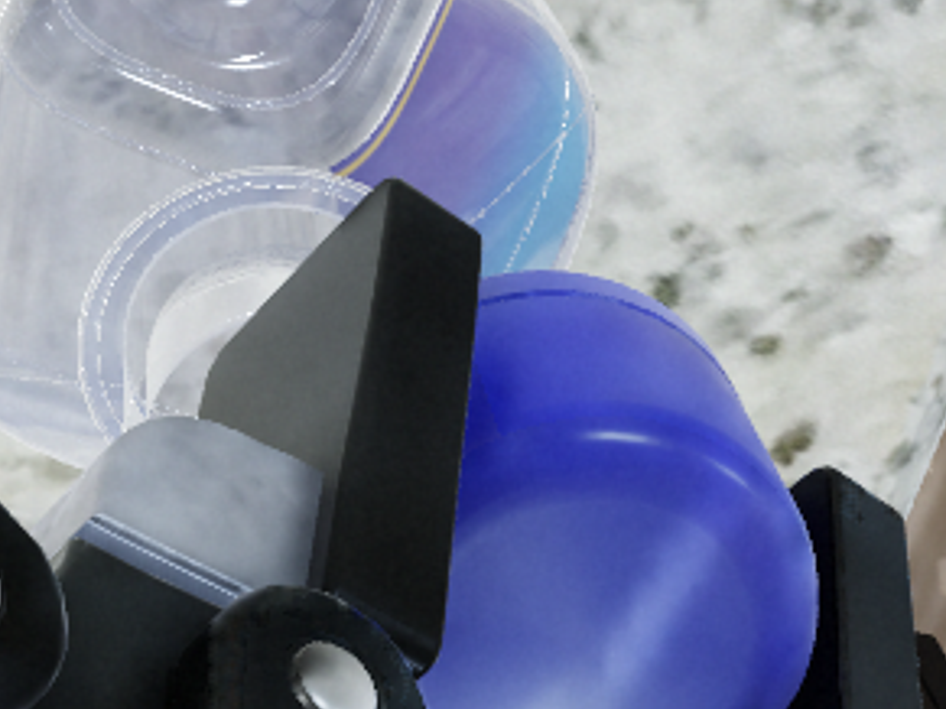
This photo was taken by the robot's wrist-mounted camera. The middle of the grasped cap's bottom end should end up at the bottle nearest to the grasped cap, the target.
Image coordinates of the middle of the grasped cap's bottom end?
x=528, y=474
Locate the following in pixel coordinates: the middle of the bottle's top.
x=285, y=444
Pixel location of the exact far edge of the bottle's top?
x=317, y=581
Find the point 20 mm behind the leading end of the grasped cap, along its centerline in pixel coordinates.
x=579, y=620
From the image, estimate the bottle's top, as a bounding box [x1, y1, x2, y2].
[121, 296, 445, 584]
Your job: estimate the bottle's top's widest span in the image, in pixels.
324 px
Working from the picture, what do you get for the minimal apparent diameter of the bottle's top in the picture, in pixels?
287 px
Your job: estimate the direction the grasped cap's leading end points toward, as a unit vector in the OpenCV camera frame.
[-0.21, -0.35, 0.91]
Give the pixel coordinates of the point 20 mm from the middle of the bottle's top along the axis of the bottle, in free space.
x=299, y=566
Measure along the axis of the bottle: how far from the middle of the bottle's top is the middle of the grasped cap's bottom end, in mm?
24.8 mm
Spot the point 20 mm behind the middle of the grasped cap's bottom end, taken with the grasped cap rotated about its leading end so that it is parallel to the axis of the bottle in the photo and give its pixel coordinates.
x=576, y=621
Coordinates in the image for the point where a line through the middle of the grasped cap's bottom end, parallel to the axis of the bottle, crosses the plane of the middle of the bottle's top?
x=482, y=335
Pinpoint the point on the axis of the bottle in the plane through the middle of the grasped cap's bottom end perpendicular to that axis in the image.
x=302, y=600
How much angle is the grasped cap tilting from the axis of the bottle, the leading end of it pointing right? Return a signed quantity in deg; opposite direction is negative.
-1
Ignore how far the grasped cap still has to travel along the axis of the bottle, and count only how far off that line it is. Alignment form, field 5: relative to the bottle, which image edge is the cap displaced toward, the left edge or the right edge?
Right edge
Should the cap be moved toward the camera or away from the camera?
away from the camera
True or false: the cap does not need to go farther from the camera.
False
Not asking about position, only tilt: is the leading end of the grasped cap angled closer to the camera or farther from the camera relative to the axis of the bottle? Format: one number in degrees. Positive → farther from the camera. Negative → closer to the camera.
0
